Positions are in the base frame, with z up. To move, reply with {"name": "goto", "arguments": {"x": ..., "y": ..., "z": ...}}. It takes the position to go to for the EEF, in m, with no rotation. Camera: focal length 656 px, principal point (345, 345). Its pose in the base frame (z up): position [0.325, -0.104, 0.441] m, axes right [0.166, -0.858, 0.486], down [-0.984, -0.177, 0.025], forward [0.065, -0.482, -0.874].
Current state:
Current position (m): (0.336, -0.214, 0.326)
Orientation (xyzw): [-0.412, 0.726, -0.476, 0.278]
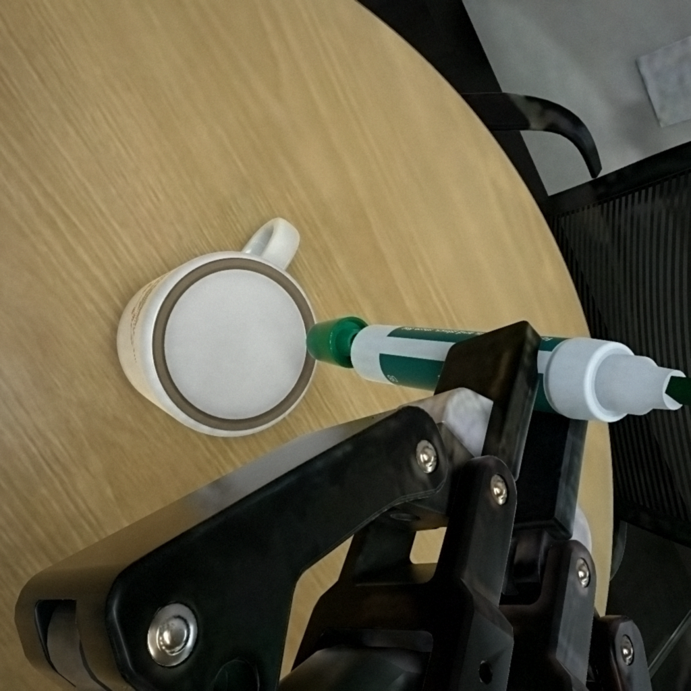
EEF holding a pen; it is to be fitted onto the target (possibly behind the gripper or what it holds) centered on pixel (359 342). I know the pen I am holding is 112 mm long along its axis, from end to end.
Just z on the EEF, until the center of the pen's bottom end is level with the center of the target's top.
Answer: {"name": "goto", "arguments": {"x": 0.336, "y": -0.214, "z": 0.305}}
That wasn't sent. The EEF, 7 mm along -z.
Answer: {"name": "goto", "arguments": {"x": 0.336, "y": -0.214, "z": 0.319}}
